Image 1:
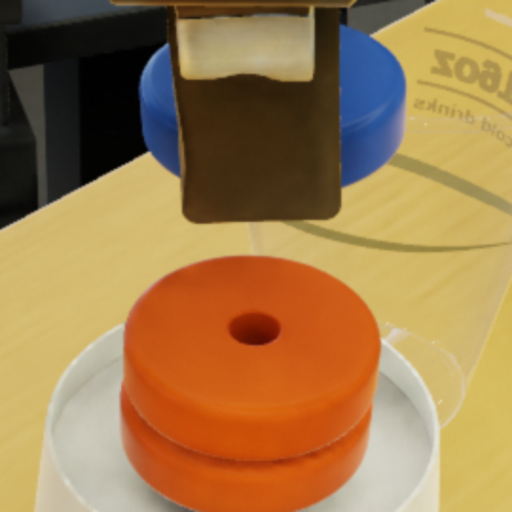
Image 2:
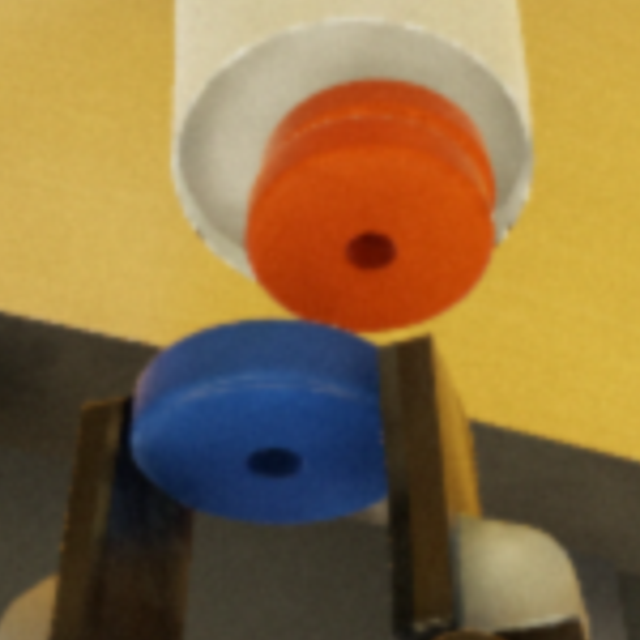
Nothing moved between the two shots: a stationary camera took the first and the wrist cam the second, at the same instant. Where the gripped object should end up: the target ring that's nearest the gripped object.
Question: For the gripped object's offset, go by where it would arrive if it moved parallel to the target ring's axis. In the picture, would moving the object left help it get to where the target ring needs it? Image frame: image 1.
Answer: Yes

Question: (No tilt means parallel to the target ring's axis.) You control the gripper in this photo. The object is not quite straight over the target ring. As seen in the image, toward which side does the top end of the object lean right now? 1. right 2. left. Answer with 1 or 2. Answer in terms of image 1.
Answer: 2

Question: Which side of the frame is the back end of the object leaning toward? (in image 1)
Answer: Left

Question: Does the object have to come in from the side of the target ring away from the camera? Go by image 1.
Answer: Yes

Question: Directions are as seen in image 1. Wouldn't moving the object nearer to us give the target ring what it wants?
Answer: Yes

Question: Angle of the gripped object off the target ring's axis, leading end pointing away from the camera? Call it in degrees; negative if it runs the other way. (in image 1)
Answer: -1
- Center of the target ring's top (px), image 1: (254, 327)
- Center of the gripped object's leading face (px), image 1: (275, 132)
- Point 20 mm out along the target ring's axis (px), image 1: (261, 216)
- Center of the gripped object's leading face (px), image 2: (276, 400)
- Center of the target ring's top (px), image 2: (370, 253)
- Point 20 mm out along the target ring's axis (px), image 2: (376, 353)
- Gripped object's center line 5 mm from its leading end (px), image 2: (275, 431)
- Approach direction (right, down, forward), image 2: [0.02, -0.82, 0.58]
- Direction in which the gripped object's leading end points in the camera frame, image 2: [0.02, -0.86, 0.51]
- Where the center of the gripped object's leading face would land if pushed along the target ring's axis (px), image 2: (281, 270)
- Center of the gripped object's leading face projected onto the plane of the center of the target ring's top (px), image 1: (266, 270)

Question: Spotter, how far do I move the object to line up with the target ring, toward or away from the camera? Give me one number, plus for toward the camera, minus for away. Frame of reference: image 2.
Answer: +3.4 mm

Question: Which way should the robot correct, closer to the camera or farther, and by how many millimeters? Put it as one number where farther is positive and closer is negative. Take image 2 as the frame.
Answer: -3.4 mm
